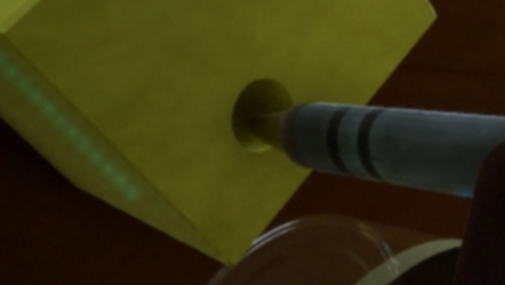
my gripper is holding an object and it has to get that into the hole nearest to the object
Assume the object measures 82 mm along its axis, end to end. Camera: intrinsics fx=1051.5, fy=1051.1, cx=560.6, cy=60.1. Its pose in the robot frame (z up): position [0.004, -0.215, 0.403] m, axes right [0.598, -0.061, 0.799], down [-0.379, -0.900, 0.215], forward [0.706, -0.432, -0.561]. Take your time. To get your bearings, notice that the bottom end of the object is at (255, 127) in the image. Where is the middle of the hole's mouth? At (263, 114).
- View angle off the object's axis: 30 deg
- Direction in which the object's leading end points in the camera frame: [-0.71, -0.01, 0.70]
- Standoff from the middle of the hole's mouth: 1.5 mm
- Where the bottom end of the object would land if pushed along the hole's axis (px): (248, 124)
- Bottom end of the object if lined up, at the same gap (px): (271, 117)
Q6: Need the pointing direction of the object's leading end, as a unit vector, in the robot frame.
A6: [0.07, -0.25, -0.97]
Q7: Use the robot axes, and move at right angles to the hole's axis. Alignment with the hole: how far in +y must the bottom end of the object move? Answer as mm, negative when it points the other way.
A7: 0.2
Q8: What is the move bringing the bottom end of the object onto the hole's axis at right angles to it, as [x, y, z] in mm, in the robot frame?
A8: [2.5, 0.2, 0.0]
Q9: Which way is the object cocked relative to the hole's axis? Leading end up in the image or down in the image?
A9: Down
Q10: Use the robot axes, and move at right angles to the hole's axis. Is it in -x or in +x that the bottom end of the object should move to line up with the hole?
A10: +x
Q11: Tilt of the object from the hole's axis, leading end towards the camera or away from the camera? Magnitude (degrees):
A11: Away, 13 deg
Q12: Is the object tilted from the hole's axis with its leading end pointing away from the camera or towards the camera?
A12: Away
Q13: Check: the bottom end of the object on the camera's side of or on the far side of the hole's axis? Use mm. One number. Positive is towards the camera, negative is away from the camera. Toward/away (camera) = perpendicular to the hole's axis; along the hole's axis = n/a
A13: 1.7
